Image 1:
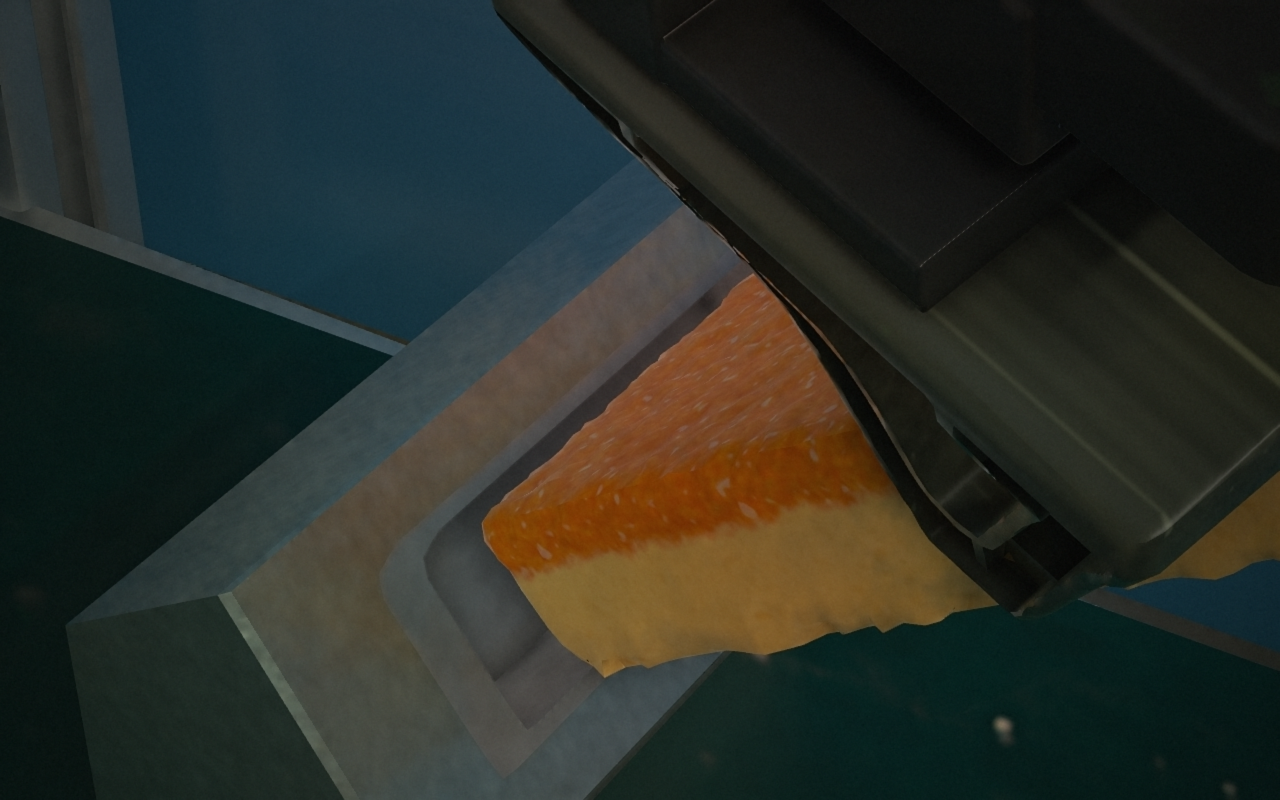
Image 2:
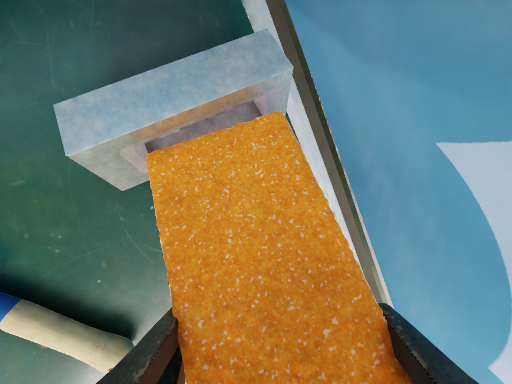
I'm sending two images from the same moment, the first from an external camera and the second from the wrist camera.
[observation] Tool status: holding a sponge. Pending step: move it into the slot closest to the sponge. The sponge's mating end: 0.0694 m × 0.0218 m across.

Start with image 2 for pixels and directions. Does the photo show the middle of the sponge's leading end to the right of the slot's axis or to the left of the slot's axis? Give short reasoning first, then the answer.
Leading end at [218, 141], slot at [207, 132]
Gap along the axis ≈ 9.2 mm
Pushed straight in, it lands at [212, 128]
Its miss has a component of 6.1 px to the right
Scale that way ≈ 1.91 px/mm
Offset = 6.1 / 1.91 = 3.2 mm
Answer: right
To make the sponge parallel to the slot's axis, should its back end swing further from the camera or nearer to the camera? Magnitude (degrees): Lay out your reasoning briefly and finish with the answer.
If it were straight, the sponge would be seen about 59° from end-on
It's seen about 54° from end-on
Its back end leans 59 - 54 = 5° nearer to the camera, so its leading end points further from the camera
Answer: 5° further
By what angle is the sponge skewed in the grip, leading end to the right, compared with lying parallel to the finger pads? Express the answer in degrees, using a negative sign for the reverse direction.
-18
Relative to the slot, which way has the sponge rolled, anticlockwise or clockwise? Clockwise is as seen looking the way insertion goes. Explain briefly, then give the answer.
Across its leading end, its midline runs from [153, 162] to [281, 121]
Matched to the slot, that would run from [152, 161] to [281, 123]
So it's rolled about 2° anticlockwise
Answer: anticlockwise
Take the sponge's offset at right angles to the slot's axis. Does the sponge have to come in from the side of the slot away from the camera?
No
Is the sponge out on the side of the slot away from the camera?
No
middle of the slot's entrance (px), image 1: [656, 467]
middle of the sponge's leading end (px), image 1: [717, 422]
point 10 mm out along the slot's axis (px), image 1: [718, 453]
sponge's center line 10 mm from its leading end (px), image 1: [772, 407]
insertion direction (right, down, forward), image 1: [-0.68, 0.16, 0.72]
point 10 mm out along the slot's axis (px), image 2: [214, 147]
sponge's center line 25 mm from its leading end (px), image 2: [232, 183]
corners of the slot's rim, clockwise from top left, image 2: [131, 147], [268, 93], [267, 121], [152, 168]
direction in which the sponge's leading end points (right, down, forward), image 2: [-0.32, -0.87, 0.38]
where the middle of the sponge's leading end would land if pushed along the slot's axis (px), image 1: [661, 434]
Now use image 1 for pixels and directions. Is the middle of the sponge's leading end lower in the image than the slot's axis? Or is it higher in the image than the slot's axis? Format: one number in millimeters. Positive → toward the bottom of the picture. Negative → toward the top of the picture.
-3.4
